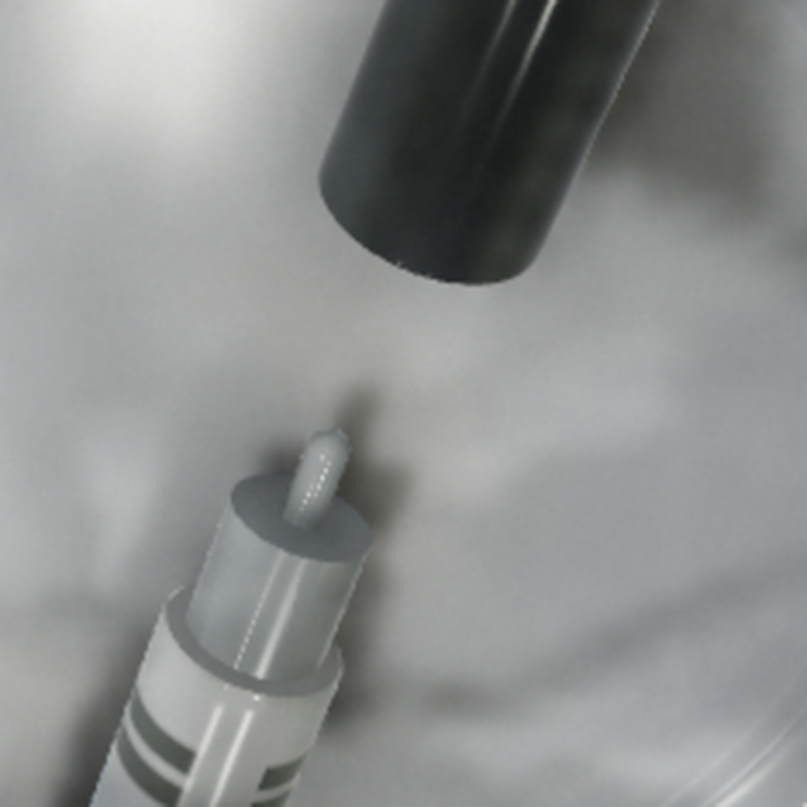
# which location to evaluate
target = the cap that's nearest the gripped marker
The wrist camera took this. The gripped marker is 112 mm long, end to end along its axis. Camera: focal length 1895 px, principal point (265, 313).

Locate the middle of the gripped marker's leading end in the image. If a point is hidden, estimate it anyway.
(335, 431)
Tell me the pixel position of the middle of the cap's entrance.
(430, 206)
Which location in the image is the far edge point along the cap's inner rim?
(454, 150)
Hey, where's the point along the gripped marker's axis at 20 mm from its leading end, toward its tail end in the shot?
(251, 643)
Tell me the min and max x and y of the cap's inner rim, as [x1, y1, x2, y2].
[323, 135, 538, 282]
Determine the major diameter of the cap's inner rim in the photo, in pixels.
228
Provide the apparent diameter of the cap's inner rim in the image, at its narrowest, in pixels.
127
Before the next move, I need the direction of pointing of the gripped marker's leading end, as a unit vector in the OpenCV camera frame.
[0.31, -0.86, -0.41]
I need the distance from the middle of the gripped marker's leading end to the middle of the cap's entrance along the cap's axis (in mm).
25.6
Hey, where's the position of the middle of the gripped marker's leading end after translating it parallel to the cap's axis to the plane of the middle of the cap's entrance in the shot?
(451, 161)
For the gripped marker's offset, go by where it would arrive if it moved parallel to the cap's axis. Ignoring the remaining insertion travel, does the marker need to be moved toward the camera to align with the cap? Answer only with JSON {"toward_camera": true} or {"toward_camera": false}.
{"toward_camera": true}
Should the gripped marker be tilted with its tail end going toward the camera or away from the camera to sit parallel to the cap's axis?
away
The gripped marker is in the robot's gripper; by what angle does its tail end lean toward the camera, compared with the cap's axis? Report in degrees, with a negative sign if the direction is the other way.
15
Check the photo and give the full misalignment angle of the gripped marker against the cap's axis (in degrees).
15
